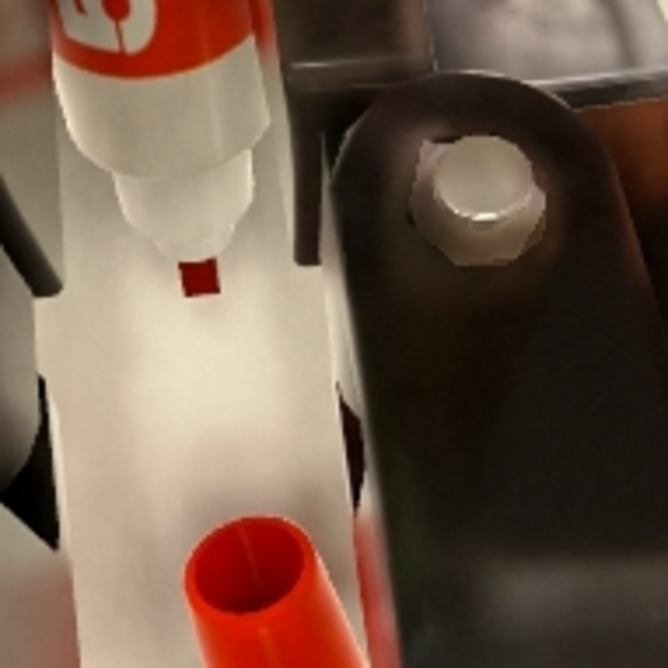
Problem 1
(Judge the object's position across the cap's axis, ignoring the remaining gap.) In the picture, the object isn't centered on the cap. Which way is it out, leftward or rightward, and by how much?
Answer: Rightward, 4.7 mm

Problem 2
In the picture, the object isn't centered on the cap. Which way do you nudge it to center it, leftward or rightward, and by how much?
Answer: Leftward, 4.7 mm

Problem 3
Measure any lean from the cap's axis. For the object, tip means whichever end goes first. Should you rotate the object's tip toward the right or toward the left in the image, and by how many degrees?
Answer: Toward the right, 5°

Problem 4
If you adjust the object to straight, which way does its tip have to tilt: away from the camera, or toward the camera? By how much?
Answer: Toward the camera, 14 degrees

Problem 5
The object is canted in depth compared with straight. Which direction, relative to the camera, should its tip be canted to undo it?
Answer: Toward the camera

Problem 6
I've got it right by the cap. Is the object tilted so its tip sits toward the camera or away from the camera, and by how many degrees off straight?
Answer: Tip away from the camera, 14°

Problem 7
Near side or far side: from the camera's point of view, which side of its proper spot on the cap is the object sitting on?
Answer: Near side

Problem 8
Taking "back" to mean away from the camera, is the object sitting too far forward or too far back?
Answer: too far forward
